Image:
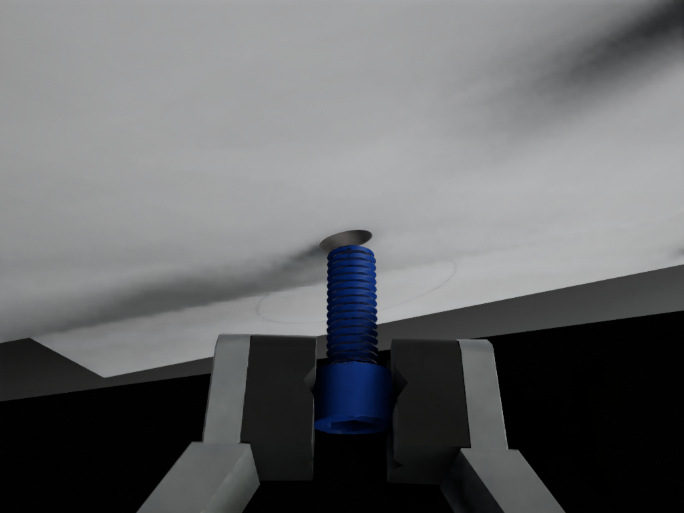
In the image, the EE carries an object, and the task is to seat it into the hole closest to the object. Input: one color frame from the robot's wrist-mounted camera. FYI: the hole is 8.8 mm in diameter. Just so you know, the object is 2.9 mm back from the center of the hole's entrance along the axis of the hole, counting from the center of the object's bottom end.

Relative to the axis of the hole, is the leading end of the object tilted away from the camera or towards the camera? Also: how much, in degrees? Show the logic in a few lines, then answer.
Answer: If it were straight, the object would be seen about 72° from end-on
It's seen about 63° from end-on
Its rear end leans 72 - 63 = 9° towards the camera, so its leading end points away from the camera
Answer: away, 9°

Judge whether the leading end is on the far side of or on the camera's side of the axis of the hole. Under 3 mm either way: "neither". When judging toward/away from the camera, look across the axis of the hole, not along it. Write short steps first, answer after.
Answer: Leading end at [351, 256], hole at [345, 241]
Gap along the axis ≈ 2.9 mm
Pushed straight in, it lands at [347, 240]
Its miss has a component of 0.5 px towards the camera
Scale that way ≈ 1.99 px/mm
Offset = 0.5 / 1.99 = 0.3 mm
Answer: neither

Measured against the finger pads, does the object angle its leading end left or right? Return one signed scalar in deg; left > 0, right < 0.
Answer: 1

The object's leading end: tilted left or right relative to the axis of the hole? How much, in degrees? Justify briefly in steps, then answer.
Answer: Leading end at [351, 256]
20 mm back along its center line: [352, 372]
If it were straight, that would be at [378, 373]
The difference has a component of 24.6 px left
At about 6.38 px/mm, that's 24.6 / 6.38 = 3.9 mm
Its rear end leans asin(3.9 / 20) = 11° that way, so its leading end points right
Answer: right, 11°

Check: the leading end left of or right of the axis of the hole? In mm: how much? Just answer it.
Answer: right, 0.4 mm
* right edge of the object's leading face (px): [375, 255]
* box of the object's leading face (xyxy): [327, 245, 375, 266]
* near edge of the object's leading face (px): [349, 245]
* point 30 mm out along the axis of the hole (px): [386, 418]
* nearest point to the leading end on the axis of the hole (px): [349, 257]
